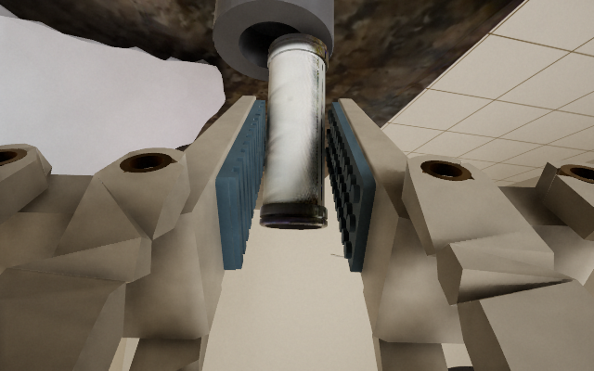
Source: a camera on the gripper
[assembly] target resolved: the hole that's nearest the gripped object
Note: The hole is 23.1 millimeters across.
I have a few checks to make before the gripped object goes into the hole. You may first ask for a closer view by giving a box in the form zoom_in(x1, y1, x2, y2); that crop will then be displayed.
zoom_in(100, 0, 460, 360)
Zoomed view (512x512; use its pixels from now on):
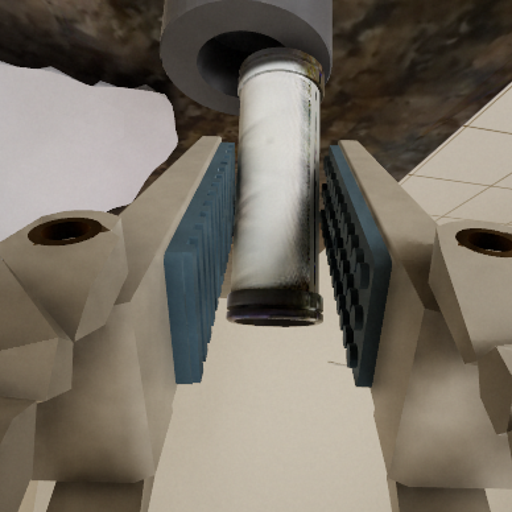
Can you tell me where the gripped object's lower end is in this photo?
(281, 75)
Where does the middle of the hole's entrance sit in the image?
(246, 68)
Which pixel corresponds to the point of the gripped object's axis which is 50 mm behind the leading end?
(276, 282)
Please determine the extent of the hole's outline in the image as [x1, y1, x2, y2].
[196, 30, 296, 98]
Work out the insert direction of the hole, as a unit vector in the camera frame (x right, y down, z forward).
[0.03, -0.96, 0.27]
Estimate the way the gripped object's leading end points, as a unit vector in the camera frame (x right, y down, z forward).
[0.02, -0.97, 0.23]
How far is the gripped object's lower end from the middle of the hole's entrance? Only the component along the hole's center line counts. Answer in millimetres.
0.3 mm
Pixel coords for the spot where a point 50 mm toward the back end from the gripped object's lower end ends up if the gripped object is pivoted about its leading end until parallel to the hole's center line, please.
(274, 280)
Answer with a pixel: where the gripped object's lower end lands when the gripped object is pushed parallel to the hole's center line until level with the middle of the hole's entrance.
(281, 74)
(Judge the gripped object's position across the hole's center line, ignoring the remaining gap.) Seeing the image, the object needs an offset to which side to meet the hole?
The left
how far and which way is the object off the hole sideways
8.3 mm right
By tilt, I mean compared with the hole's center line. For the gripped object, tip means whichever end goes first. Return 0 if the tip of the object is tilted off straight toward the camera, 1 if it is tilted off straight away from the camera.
0
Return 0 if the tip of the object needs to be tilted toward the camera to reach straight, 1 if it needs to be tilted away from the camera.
1
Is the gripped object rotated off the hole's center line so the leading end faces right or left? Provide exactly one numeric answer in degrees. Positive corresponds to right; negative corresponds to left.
-1
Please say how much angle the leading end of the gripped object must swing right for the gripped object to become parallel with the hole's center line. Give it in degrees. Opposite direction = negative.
1
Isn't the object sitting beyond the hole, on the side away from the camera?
Yes
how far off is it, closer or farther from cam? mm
farther, 1.1 mm
